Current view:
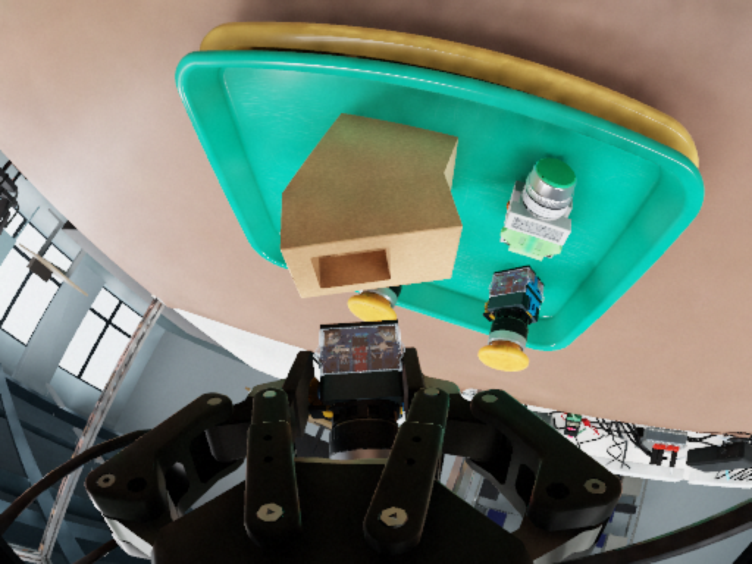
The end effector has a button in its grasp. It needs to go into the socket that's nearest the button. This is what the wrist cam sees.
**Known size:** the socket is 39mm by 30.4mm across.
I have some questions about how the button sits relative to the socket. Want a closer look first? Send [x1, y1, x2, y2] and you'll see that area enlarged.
[140, 170, 500, 530]
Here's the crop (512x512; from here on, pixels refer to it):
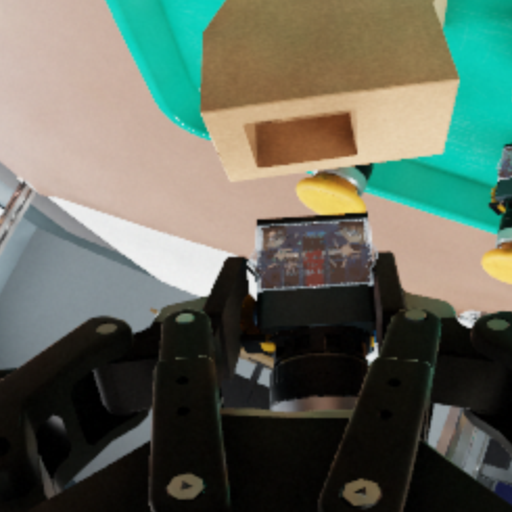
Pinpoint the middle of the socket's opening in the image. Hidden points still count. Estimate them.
[303, 140]
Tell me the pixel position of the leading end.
[315, 239]
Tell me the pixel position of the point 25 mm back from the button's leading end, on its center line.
[318, 308]
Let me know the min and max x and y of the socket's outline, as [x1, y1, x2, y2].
[242, 108, 357, 168]
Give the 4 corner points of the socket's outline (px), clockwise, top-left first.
[242, 124], [356, 108], [357, 155], [257, 168]
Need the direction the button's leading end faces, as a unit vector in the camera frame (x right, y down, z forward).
[-0.06, -0.77, 0.64]
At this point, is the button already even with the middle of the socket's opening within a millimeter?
no
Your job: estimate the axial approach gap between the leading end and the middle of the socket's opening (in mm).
38
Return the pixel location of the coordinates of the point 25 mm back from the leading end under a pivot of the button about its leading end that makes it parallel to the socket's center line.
[324, 311]
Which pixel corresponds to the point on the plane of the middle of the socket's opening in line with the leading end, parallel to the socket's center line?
[303, 143]
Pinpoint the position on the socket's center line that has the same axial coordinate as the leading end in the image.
[314, 237]
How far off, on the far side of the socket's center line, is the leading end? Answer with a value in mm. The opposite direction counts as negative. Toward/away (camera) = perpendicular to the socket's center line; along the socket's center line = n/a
2
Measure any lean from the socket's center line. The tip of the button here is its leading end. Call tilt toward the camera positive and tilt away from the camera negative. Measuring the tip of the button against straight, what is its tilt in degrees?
-9°
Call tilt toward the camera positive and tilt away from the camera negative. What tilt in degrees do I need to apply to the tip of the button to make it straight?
+9°
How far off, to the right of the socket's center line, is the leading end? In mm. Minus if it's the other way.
0
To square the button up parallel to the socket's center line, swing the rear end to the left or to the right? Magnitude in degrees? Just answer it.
4 degrees right
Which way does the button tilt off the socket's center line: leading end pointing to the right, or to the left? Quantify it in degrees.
4 degrees right
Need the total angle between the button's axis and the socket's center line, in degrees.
9
